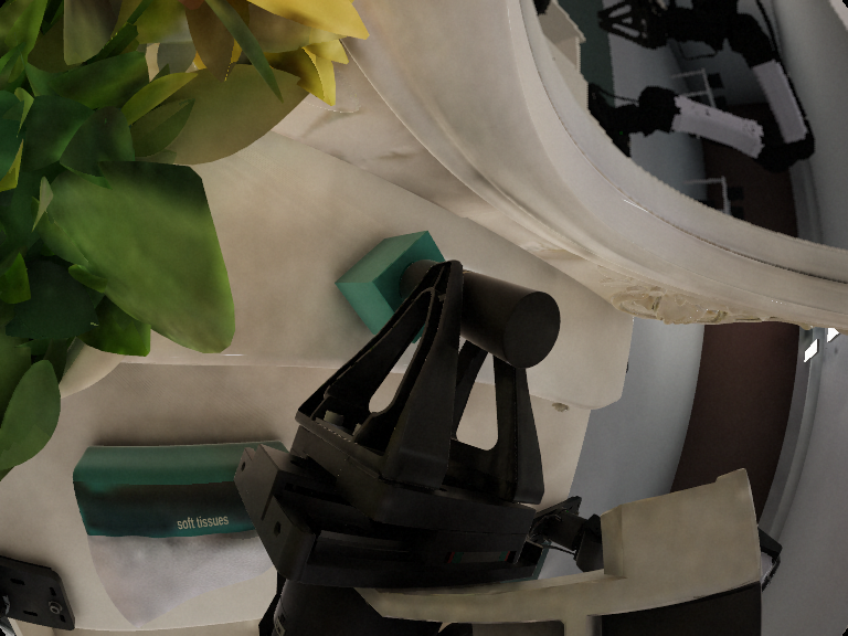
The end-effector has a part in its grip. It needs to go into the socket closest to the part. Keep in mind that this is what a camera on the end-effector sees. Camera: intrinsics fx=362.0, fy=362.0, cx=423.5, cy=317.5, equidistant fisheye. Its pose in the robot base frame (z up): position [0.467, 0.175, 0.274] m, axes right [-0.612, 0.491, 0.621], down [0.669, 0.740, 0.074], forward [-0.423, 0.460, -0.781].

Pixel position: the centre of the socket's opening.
(420, 286)

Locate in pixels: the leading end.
(423, 285)

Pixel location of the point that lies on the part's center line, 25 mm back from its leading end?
(451, 296)

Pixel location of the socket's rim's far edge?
(440, 286)

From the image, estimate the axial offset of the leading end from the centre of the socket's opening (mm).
4.6 mm

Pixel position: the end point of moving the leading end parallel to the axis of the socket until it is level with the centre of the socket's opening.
(417, 285)

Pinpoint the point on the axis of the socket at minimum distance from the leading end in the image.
(426, 286)

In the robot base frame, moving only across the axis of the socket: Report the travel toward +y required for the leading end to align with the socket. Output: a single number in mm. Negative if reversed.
1.4

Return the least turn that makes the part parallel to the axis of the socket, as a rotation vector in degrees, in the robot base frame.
[1, -15, 0]

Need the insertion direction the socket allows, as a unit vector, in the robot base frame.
[0.00, 0.00, -1.00]

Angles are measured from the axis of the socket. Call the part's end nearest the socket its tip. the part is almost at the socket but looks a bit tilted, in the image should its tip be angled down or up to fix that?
its tip should be angled down.

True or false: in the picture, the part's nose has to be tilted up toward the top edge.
False

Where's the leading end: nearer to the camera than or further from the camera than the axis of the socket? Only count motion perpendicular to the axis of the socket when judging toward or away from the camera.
Nearer

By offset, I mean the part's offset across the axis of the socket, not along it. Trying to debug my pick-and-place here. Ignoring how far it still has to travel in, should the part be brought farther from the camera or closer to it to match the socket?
Farther

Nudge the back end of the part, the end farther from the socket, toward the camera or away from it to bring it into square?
Away from it

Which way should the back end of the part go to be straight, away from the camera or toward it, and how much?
Away from the camera, 10.9 degrees.

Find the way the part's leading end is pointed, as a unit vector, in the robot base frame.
[-0.26, -0.02, -0.97]
